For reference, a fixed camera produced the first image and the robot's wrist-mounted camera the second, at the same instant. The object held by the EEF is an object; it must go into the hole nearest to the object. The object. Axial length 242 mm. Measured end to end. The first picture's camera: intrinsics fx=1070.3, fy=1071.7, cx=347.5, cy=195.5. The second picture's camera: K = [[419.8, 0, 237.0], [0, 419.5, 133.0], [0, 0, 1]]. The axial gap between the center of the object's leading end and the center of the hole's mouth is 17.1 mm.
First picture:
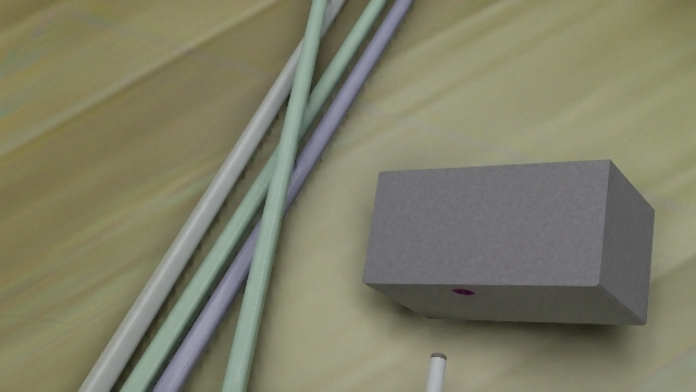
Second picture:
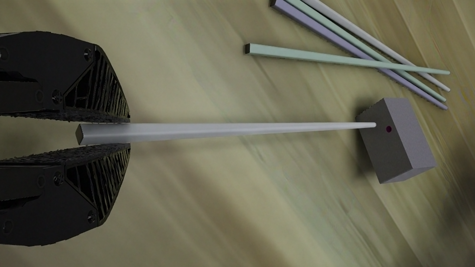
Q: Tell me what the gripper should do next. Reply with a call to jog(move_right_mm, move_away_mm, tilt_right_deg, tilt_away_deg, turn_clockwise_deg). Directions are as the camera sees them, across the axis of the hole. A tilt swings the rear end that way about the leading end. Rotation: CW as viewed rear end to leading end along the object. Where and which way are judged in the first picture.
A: jog(4.0, -0.3, 0, 11, 0)
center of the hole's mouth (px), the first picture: (463,291)
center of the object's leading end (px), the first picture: (439,355)
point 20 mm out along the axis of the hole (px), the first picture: (453,368)
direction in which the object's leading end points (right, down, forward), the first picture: [0.17, -0.86, 0.47]
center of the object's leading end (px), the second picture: (374,124)
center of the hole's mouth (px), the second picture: (388,129)
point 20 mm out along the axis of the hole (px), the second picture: (372,129)
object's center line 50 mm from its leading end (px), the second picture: (338,126)
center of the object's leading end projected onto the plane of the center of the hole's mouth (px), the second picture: (388,124)
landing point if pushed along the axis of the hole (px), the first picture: (447,290)

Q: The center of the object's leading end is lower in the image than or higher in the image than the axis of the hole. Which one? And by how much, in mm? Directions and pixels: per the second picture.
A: higher, 4.0 mm

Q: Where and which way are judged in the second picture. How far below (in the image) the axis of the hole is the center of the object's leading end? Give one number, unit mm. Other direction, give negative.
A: -4.0

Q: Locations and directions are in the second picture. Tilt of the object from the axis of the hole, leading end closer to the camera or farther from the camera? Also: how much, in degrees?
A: farther, 10.5°

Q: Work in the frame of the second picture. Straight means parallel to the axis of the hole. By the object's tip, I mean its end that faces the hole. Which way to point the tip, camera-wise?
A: Toward the camera.
